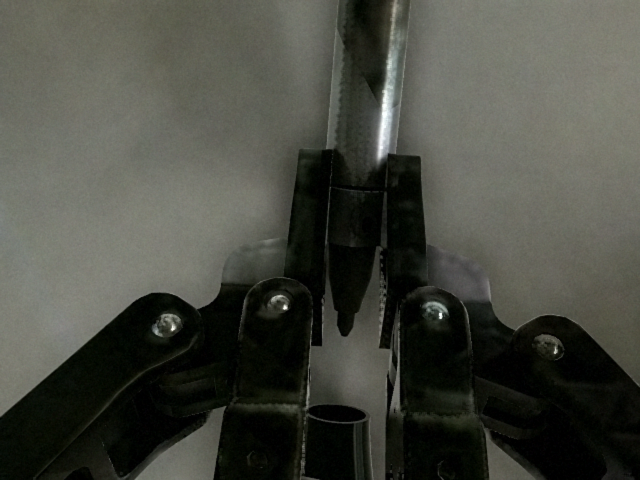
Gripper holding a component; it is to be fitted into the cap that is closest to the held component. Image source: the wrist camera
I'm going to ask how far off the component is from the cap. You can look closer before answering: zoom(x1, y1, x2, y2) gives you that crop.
zoom(210, 180, 470, 440)
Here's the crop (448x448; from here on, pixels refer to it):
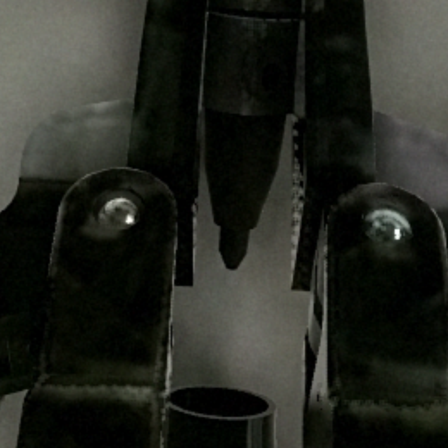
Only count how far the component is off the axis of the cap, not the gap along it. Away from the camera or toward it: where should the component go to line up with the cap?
Toward it
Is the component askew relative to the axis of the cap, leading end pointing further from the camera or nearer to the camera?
Further
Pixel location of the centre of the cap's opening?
[218, 401]
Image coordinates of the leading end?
[231, 269]
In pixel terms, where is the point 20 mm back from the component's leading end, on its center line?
[244, 128]
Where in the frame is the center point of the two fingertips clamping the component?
[253, 5]
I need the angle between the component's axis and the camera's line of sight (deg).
69°
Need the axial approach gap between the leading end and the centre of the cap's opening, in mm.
17.5 mm
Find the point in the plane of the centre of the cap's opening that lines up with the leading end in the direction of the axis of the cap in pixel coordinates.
[220, 395]
